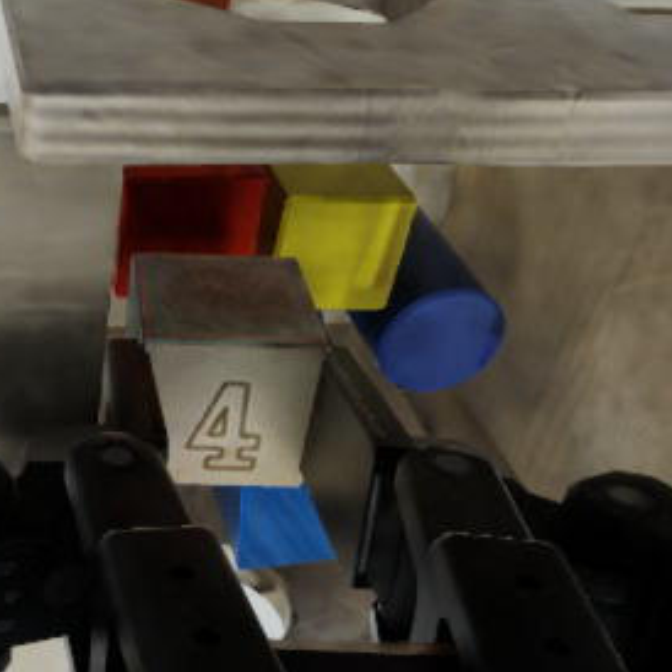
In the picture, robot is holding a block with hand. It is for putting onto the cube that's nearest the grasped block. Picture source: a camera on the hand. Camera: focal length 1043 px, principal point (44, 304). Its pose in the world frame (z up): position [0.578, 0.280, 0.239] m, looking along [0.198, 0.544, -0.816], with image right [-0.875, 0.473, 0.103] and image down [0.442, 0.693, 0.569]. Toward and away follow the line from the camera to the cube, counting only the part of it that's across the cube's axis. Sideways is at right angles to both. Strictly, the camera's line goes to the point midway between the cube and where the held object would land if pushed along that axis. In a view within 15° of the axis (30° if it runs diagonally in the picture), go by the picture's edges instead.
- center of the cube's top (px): (189, 239)
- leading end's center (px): (205, 322)
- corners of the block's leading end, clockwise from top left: (131, 250), (297, 255), (273, 388), (120, 384)
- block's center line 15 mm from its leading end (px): (216, 371)
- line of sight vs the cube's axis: 34.2 degrees
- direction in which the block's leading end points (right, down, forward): [0.01, -0.54, 0.84]
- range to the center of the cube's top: 21.4 cm
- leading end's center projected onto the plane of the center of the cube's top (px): (175, 246)
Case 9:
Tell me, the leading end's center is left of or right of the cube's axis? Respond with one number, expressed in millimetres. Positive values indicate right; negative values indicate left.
-3.1
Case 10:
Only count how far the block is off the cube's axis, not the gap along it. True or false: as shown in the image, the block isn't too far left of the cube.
False
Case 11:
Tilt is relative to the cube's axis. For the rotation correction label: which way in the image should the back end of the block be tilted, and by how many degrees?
Right, 5.0°
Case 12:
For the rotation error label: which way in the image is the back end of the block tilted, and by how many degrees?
Left, 5.0°
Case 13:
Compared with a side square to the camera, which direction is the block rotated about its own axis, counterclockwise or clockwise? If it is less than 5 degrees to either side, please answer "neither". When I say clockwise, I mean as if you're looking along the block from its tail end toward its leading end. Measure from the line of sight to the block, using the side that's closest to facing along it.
clockwise
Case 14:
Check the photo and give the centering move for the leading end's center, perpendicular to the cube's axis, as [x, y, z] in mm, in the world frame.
[-3.1, 0.2, 0.0]
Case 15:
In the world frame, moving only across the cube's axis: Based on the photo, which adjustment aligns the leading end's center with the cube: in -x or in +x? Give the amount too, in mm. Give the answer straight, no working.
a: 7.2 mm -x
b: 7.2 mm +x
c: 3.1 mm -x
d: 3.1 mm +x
c
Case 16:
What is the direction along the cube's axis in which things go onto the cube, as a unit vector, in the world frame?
[0.00, 0.00, -1.00]
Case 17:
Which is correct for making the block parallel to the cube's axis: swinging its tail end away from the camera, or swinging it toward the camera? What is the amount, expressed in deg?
away, 4.7 degrees
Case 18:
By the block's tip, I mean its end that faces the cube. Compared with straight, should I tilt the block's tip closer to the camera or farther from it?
Closer to the camera.
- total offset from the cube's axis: 3.1 mm
